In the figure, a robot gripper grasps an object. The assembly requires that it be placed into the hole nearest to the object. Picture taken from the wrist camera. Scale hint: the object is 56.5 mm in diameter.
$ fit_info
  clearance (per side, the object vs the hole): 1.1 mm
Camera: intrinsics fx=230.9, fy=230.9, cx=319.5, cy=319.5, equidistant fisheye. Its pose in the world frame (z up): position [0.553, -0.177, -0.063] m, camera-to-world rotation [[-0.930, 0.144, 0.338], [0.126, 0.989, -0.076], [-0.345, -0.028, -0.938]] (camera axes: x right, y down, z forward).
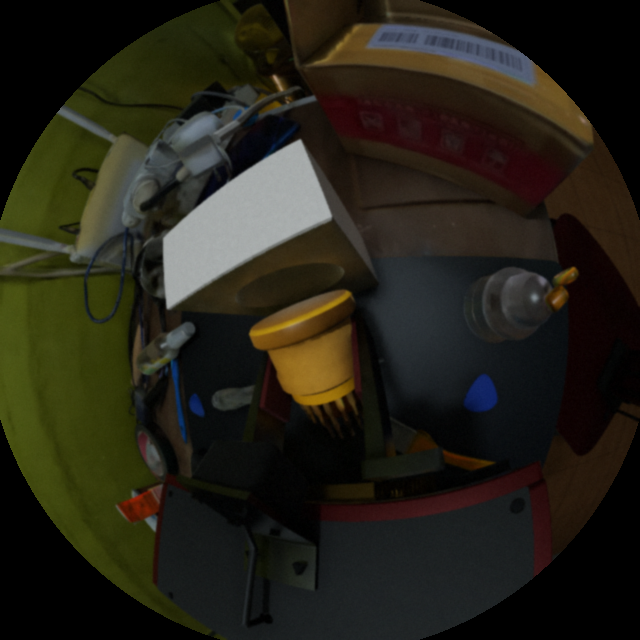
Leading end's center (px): (298, 308)
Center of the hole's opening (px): (290, 288)
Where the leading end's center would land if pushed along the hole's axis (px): (292, 287)

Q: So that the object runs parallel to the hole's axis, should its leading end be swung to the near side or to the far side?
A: Far side

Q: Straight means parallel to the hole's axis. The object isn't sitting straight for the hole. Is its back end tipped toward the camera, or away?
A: Away

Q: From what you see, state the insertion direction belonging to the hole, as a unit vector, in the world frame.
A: [0.16, -0.99, 0.00]

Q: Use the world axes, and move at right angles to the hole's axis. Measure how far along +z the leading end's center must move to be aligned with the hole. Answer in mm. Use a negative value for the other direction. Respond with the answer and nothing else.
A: -0.1

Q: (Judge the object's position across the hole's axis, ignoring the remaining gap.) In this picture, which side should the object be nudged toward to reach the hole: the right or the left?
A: It should be nudged toward the left.

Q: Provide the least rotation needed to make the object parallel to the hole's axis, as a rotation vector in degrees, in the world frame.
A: [19, 3, 1]

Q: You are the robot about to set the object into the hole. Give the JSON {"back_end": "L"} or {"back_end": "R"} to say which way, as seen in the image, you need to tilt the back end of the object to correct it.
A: {"back_end": "L"}
